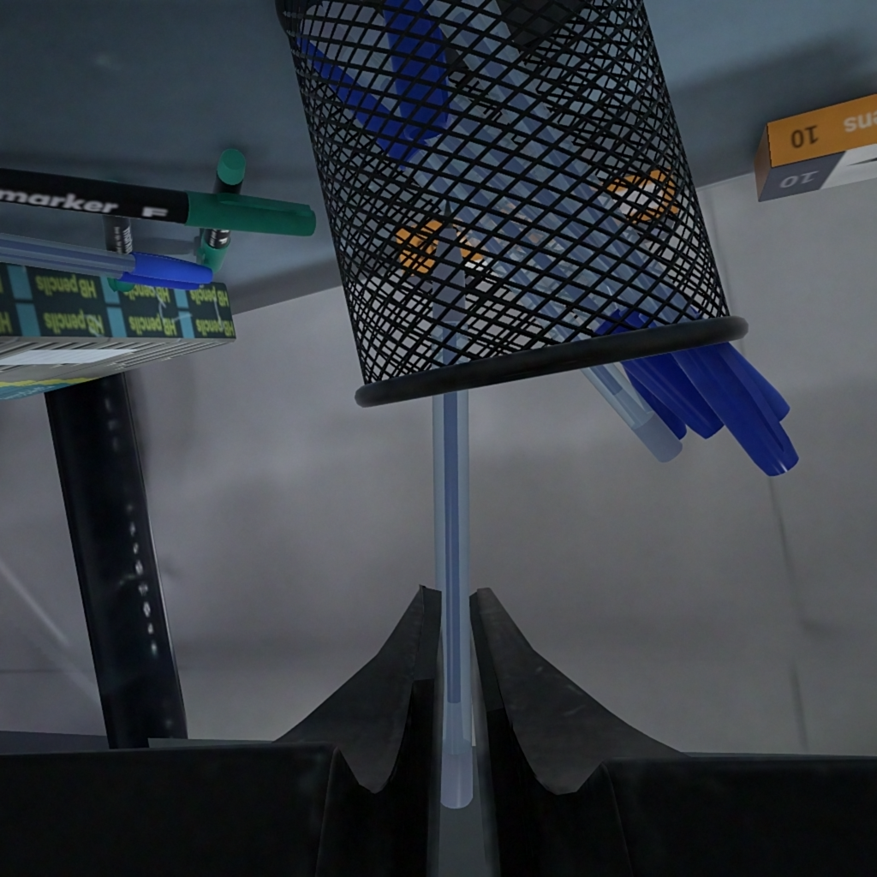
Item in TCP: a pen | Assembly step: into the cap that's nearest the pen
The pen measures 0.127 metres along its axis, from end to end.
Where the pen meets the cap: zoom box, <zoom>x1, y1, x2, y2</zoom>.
<zoom>360, 70, 550, 260</zoom>
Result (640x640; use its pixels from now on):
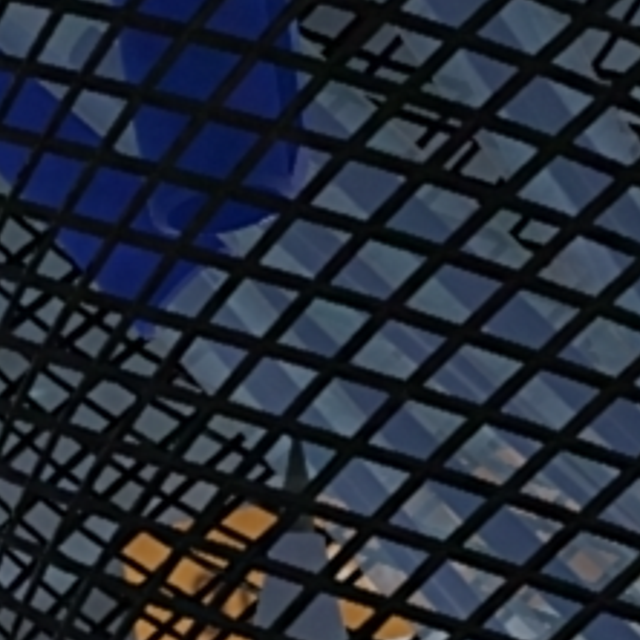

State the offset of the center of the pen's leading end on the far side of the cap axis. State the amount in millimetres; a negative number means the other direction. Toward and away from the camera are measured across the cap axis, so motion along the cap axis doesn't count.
-4.9

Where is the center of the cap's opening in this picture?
(225,209)

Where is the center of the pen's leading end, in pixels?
(296,438)

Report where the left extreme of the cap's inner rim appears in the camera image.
(166,221)

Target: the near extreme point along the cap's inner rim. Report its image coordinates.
(221,186)

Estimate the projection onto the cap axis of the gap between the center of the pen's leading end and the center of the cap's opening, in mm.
15.9 mm

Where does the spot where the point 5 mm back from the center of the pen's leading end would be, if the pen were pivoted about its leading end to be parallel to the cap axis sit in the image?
(311,520)

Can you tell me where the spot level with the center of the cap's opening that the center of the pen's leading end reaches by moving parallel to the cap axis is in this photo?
(249,173)
